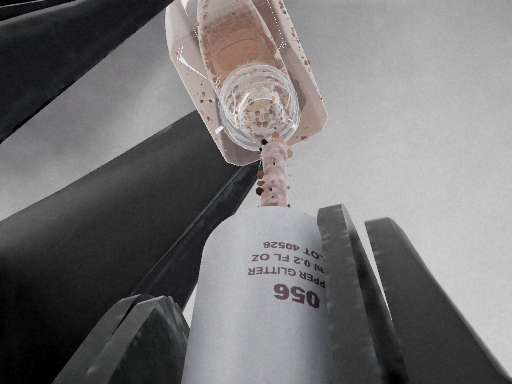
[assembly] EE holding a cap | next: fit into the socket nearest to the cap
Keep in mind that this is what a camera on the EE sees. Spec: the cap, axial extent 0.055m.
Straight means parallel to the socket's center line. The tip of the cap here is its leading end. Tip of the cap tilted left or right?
Right

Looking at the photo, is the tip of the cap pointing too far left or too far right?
It's pointing too far right.

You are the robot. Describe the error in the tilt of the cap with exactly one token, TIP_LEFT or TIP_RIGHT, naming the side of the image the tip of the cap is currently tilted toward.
TIP_RIGHT

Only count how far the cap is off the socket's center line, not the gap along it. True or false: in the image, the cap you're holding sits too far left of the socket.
False

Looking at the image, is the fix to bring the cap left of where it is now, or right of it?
The fix is to bring it left.

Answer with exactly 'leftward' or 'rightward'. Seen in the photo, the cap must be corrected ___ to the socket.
leftward
